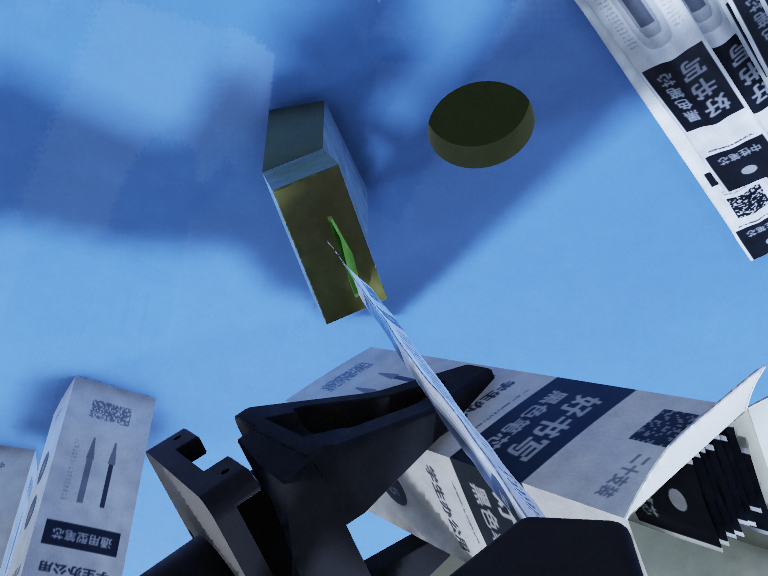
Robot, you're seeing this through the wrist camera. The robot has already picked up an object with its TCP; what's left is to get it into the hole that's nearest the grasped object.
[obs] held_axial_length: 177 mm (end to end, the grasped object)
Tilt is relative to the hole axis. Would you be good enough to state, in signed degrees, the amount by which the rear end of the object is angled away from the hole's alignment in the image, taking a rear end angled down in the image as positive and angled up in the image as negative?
-3°

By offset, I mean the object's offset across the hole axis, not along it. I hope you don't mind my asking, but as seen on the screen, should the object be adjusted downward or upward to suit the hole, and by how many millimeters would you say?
Upward, 3.4 mm

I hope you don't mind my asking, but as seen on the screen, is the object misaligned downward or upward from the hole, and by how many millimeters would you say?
Downward, 3.4 mm
